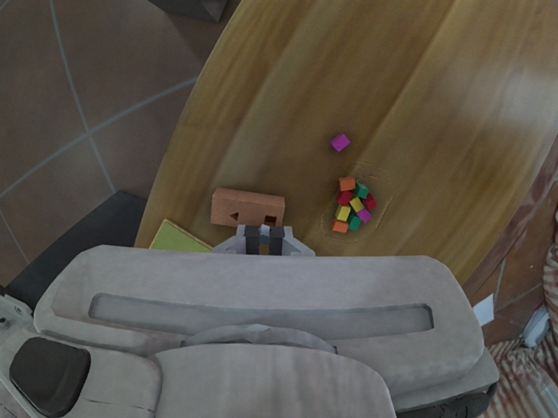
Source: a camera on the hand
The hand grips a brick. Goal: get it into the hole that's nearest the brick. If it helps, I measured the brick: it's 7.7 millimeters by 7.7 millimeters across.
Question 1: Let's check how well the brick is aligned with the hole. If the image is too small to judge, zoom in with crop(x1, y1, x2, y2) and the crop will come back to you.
crop(230, 170, 330, 270)
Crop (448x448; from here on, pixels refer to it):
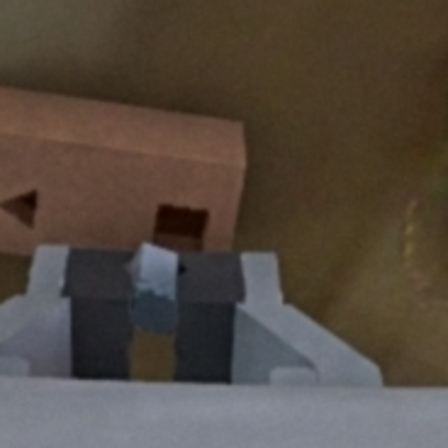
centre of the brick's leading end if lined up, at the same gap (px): (179, 251)
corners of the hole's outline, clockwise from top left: (158, 203), (210, 211), (202, 257), (150, 250)
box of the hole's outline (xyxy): [150, 203, 210, 257]
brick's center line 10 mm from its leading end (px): (155, 307)
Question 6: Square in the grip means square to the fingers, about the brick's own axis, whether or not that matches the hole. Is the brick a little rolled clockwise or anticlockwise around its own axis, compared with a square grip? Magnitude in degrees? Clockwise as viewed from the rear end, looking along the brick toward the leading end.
19.5° clockwise
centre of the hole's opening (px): (180, 230)
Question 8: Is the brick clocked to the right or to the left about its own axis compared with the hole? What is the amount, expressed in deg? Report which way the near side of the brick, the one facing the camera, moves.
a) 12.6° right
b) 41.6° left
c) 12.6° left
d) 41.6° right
a
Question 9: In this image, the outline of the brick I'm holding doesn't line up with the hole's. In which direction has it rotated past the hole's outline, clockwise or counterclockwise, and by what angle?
Clockwise, 12.6°.
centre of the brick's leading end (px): (157, 268)
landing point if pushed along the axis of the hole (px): (158, 247)
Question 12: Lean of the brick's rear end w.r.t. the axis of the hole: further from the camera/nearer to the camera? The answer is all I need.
further
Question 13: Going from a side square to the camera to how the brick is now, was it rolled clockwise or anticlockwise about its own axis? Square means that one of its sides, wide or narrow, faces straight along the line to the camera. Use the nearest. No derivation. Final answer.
clockwise
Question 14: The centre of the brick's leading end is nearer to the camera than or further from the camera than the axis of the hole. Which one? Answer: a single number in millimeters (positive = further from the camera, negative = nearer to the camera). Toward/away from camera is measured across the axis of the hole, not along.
3
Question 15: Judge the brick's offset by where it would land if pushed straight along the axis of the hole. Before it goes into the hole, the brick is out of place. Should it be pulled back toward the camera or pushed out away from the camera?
Pulled back
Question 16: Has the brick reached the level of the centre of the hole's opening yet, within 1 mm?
no
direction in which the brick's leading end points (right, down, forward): [-0.01, -0.53, 0.85]
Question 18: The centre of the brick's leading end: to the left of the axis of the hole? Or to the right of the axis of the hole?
left
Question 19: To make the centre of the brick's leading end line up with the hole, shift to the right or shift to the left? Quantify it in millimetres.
3 mm right
